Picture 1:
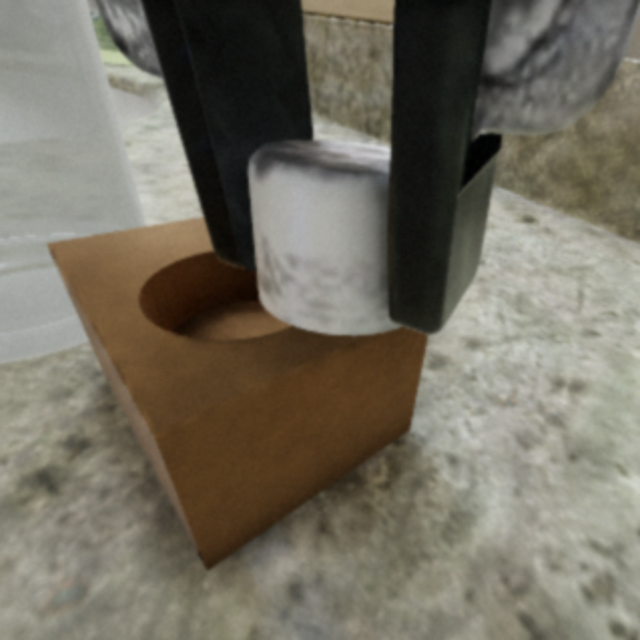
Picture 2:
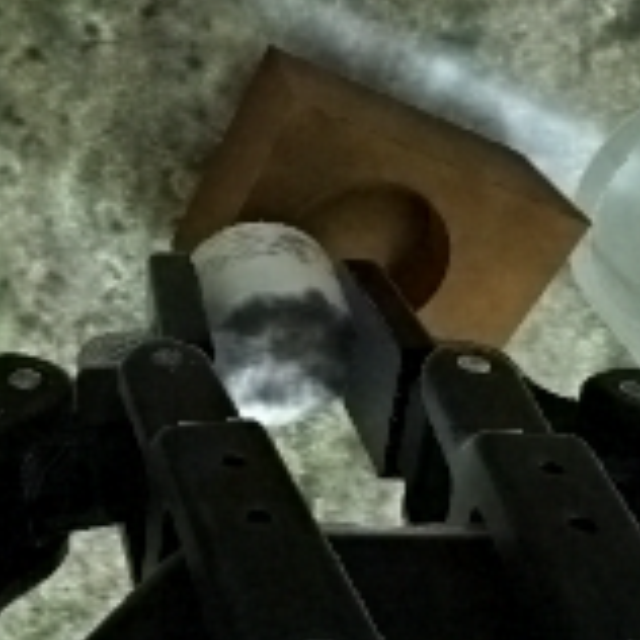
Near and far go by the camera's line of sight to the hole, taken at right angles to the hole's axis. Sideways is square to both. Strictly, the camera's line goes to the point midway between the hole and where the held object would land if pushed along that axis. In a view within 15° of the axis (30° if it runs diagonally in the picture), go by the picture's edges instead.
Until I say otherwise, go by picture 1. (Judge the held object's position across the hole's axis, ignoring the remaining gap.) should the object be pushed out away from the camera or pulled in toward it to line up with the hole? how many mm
pushed out away from the camera, 8.3 mm

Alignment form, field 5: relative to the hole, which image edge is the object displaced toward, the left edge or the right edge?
Right edge

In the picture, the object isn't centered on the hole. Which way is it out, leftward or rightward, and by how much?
Rightward, 18.3 mm

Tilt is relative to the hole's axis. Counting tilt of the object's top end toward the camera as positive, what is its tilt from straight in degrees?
-5°

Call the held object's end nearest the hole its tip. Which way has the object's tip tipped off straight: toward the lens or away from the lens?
Toward the lens, by 5°.
